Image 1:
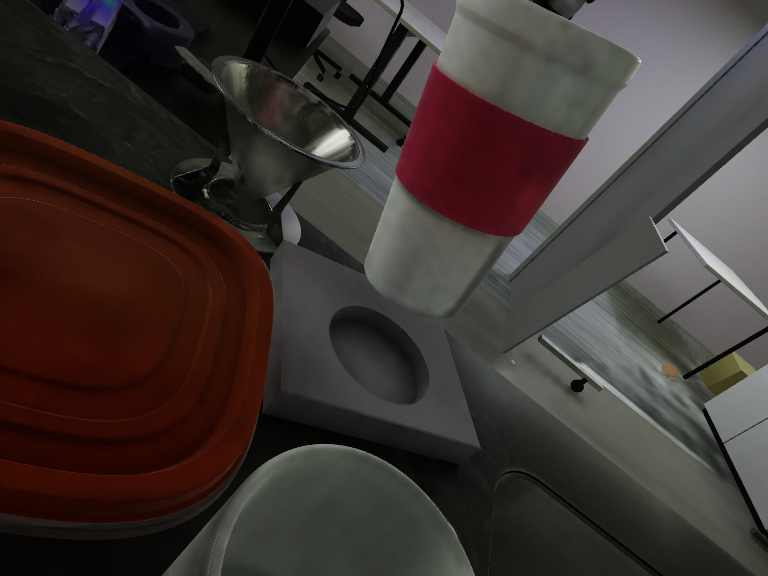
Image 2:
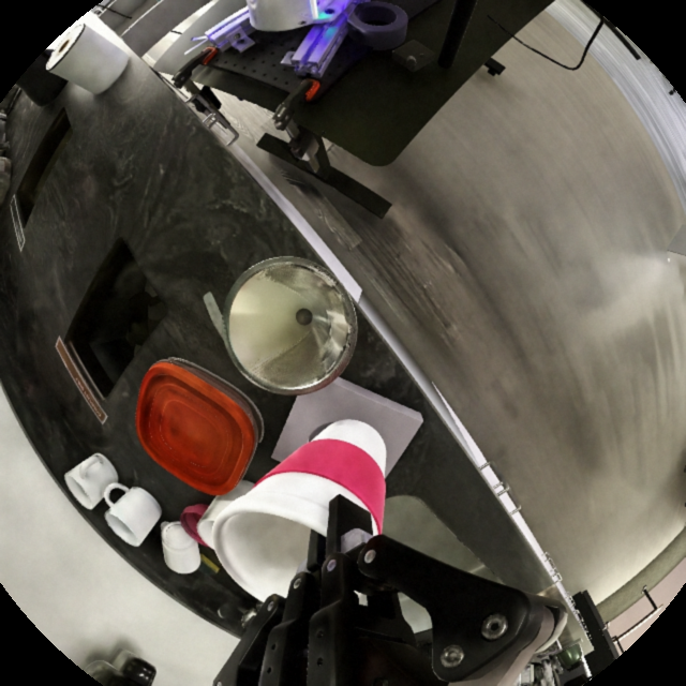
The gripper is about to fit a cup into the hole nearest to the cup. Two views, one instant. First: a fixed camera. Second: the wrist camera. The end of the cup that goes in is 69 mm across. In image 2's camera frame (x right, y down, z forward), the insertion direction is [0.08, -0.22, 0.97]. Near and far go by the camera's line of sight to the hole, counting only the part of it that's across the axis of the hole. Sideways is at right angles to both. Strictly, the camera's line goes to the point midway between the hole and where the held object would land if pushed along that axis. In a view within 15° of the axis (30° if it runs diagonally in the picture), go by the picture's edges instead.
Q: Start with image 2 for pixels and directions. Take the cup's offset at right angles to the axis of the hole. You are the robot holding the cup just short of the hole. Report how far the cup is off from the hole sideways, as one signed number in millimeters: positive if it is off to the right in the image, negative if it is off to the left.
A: +12.7 mm
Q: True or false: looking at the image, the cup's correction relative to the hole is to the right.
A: False
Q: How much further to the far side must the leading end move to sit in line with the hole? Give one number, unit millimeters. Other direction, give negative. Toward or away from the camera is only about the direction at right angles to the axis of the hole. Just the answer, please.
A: 26.0
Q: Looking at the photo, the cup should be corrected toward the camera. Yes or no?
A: No
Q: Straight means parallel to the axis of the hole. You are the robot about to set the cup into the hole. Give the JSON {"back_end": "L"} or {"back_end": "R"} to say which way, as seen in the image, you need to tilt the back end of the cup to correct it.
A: {"back_end": "R"}
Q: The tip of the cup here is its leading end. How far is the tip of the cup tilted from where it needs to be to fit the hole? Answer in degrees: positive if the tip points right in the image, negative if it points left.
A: +10.0°
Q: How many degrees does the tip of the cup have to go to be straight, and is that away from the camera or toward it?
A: 7.9°, toward the camera
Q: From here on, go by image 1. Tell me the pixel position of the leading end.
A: (413, 284)
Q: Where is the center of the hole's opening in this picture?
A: (381, 352)
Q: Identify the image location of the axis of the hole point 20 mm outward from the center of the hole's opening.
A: (400, 331)
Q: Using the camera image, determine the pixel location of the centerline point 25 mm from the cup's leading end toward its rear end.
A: (430, 252)
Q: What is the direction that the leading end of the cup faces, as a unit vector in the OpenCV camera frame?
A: [-0.38, 0.77, 0.52]
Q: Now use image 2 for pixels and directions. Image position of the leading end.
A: (351, 451)
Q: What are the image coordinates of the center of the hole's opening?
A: (339, 450)
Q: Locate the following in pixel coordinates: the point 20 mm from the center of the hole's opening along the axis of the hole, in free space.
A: (337, 460)
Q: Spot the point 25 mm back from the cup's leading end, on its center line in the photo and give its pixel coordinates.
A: (345, 462)
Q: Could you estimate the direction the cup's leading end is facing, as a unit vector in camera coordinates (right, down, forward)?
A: [0.24, -0.06, 0.97]
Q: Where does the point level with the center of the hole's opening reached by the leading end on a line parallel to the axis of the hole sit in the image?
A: (353, 432)
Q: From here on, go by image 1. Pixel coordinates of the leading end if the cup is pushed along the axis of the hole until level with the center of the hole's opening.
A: (380, 321)
